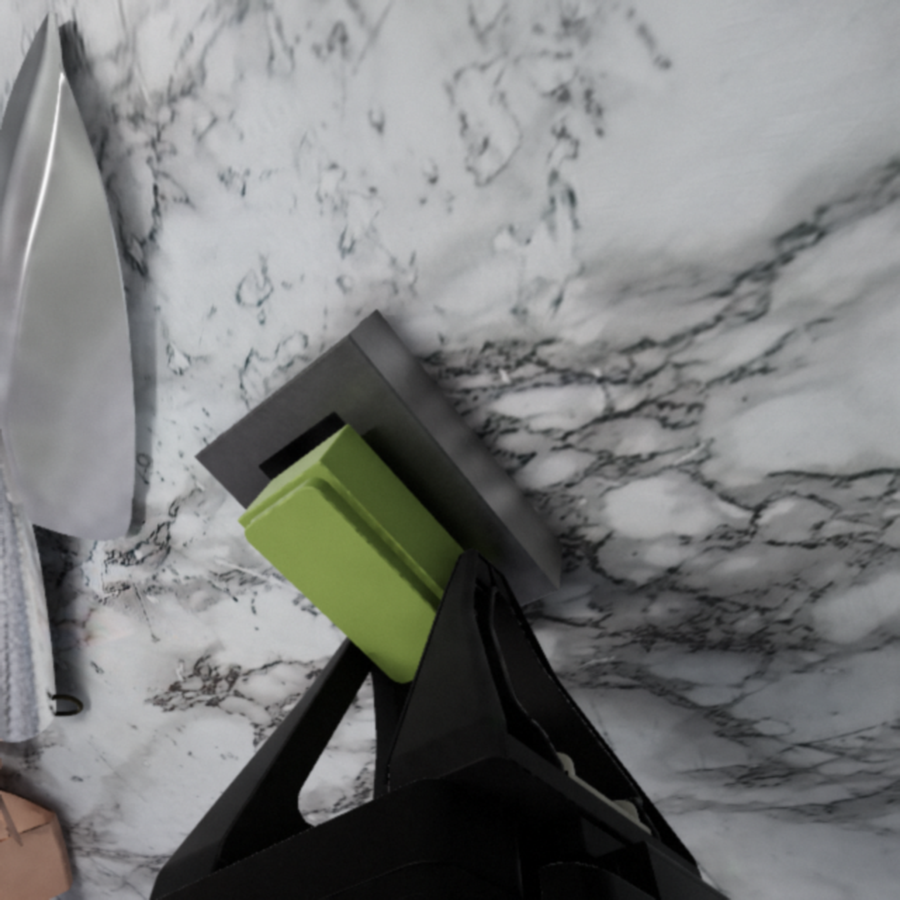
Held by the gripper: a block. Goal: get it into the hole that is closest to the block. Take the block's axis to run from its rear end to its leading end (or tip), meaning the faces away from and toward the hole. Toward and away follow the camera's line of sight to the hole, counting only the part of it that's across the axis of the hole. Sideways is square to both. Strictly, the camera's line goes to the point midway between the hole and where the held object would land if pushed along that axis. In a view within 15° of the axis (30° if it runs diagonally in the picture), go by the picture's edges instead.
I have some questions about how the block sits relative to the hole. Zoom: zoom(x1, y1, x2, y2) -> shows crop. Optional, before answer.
zoom(120, 260, 640, 780)
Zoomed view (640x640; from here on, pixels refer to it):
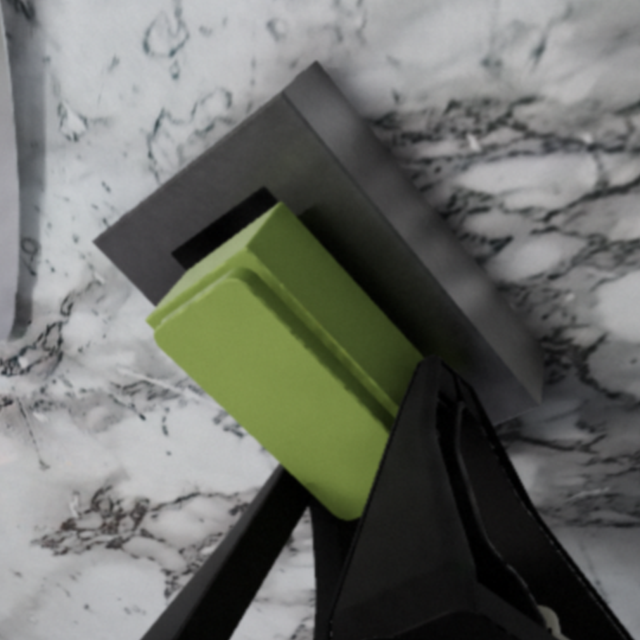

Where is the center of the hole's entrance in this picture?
(306, 322)

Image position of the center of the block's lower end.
(329, 339)

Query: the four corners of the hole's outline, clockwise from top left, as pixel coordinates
(169, 253), (264, 185), (441, 390), (342, 436)

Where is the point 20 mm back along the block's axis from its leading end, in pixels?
(299, 400)

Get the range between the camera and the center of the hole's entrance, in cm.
17.5 cm

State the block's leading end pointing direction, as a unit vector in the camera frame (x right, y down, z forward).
[0.21, -0.49, 0.85]

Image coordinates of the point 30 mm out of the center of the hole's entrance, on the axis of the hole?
(257, 409)

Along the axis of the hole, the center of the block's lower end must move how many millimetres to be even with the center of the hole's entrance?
7 mm

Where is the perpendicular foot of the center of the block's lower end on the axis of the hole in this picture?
(296, 341)

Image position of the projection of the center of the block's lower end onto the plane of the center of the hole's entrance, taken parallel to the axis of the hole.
(338, 320)

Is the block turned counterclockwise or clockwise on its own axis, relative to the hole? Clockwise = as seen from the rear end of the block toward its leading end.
counterclockwise

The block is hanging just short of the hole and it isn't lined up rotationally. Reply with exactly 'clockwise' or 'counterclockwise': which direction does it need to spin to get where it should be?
clockwise

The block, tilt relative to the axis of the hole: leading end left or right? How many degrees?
0°

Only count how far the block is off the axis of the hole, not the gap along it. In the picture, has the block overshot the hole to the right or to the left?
It has overshot to the right.

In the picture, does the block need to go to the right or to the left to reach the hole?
It needs to go to the left.

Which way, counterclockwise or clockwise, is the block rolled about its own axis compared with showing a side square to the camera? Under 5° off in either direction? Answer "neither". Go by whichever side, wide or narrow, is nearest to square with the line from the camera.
clockwise

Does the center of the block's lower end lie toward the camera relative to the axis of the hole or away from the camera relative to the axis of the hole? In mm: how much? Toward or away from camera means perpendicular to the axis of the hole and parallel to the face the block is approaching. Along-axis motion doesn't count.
toward, 5 mm

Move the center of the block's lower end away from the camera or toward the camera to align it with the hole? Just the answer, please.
away
